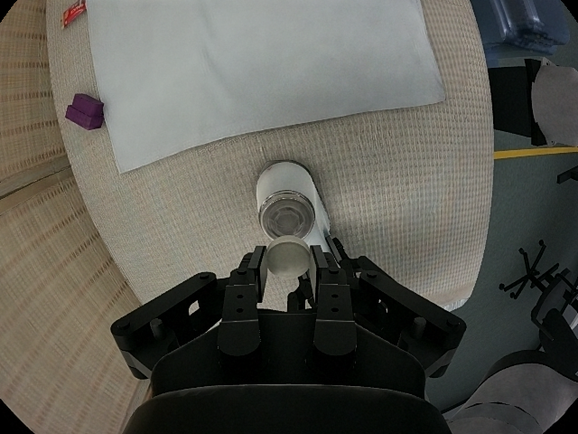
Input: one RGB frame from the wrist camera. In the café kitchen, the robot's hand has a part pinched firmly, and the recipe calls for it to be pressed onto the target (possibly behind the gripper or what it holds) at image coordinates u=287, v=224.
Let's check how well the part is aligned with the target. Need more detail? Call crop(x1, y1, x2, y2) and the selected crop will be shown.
crop(200, 190, 330, 320)
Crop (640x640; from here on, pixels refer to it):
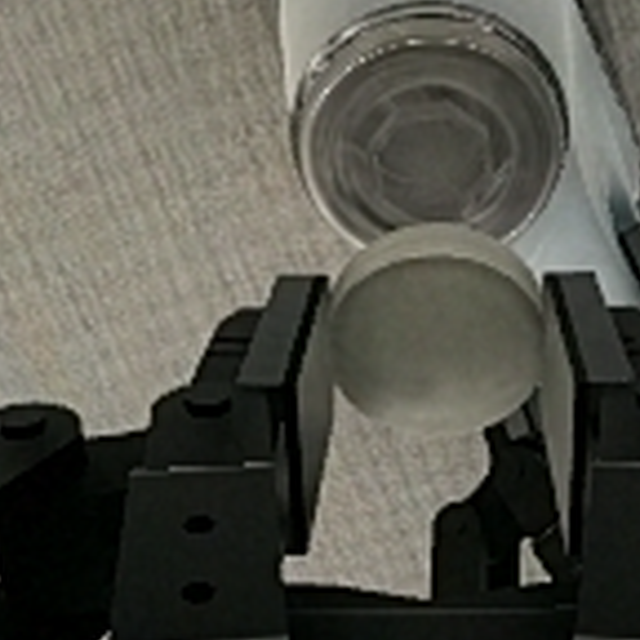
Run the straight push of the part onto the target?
No. Move the part 6.9 mm away from the viewer. Then slide it straight on.
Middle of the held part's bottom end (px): (436, 318)
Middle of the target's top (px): (430, 170)
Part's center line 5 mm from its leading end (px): (436, 338)
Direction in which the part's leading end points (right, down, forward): [-0.01, -0.40, 0.92]
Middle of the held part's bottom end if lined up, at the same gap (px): (438, 358)
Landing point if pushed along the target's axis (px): (429, 137)
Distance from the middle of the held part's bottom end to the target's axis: 6.9 mm
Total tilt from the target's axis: 1.0°
